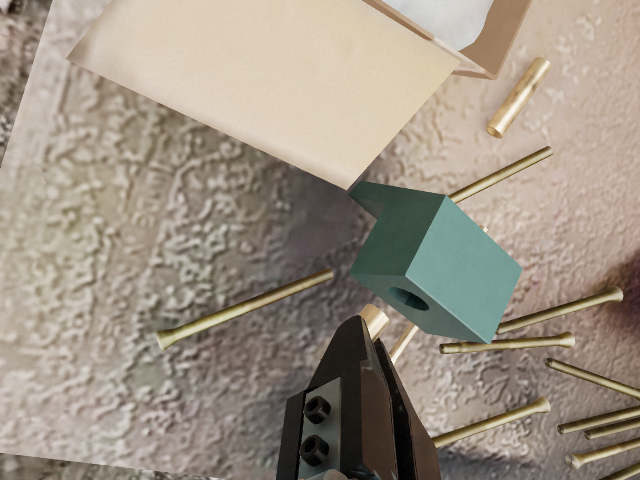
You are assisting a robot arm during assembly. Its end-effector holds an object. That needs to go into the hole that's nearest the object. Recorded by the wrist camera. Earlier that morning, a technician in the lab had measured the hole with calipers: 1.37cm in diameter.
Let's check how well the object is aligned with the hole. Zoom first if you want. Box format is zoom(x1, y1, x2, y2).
zoom(290, 230, 430, 370)
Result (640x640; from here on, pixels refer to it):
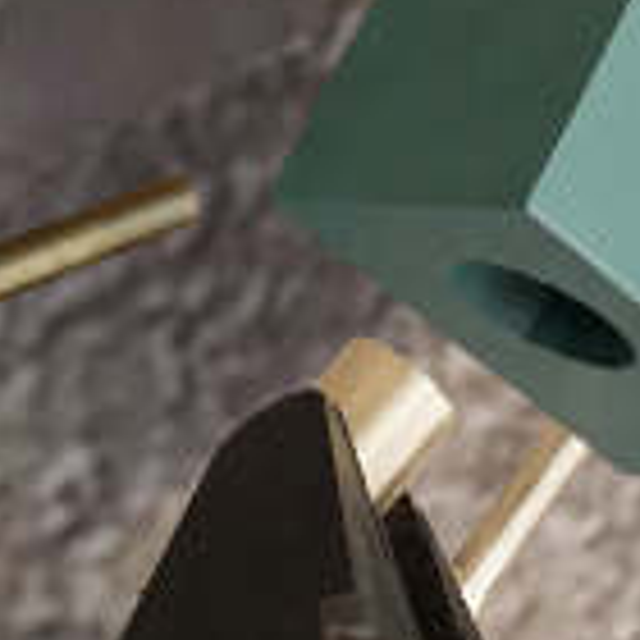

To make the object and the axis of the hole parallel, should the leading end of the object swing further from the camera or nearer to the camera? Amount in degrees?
2° nearer

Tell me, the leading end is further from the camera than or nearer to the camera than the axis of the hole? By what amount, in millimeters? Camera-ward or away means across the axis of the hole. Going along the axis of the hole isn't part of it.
10.5 mm nearer

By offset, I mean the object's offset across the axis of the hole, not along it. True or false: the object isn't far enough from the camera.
True

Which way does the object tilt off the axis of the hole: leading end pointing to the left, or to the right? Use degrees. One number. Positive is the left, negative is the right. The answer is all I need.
-12

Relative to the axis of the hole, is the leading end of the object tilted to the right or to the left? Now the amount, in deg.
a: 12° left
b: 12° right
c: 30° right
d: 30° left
b
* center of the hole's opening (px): (541, 315)
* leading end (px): (403, 382)
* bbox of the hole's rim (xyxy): [448, 260, 636, 368]
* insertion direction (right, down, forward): [0.48, -0.82, 0.31]
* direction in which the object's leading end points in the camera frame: [0.65, -0.69, 0.30]
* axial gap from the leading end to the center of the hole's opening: 11.2 mm
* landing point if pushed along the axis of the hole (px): (481, 231)
